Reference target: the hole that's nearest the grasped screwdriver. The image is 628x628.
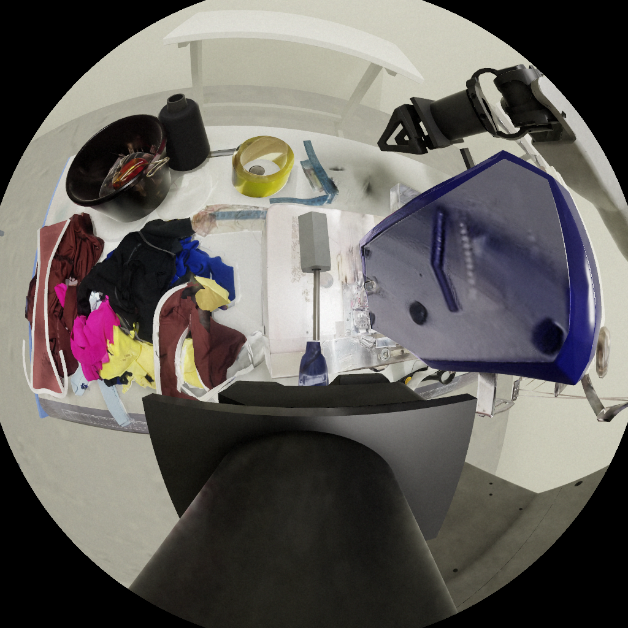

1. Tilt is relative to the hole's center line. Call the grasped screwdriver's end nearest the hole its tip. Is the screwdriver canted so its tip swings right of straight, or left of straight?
Right

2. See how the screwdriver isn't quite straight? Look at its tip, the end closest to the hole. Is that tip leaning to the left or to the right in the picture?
Right

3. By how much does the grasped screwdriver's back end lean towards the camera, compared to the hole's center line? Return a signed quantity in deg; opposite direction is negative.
6

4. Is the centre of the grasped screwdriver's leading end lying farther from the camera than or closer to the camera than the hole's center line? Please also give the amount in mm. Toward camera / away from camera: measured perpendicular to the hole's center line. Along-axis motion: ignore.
Hard to tell from this view: somewhere between 8.0 mm closer and 5.0 mm farther. A closer look or another angle would help.
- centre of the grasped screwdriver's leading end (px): [316, 271]
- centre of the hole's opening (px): [316, 269]
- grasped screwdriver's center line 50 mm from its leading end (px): [316, 337]
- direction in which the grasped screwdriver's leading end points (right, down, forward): [0.00, -0.99, 0.15]
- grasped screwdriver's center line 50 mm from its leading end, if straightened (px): [321, 337]
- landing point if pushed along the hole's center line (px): [316, 270]
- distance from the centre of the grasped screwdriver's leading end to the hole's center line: 2.4 mm
